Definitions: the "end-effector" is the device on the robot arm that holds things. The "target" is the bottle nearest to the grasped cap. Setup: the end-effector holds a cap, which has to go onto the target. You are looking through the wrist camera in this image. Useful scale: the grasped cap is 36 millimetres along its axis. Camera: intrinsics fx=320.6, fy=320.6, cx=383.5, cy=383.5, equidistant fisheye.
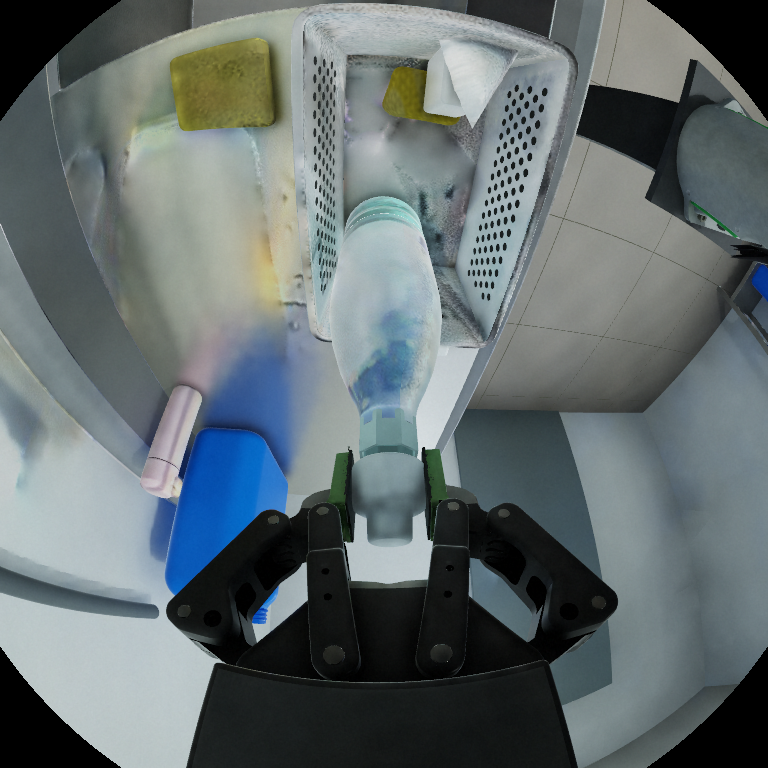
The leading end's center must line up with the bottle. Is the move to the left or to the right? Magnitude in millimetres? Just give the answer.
Right, 0.1 mm
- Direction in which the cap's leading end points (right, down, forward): [-0.01, -0.74, 0.67]
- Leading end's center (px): (388, 469)
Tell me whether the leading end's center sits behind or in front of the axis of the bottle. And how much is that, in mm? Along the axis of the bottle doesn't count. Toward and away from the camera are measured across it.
Behind, 2.0 mm
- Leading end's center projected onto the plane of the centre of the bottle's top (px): (388, 458)
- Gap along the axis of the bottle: 5.4 mm
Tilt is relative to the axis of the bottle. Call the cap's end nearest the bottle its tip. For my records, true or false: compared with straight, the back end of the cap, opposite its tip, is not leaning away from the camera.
True
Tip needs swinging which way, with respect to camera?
Toward the camera.
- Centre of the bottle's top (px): (388, 456)
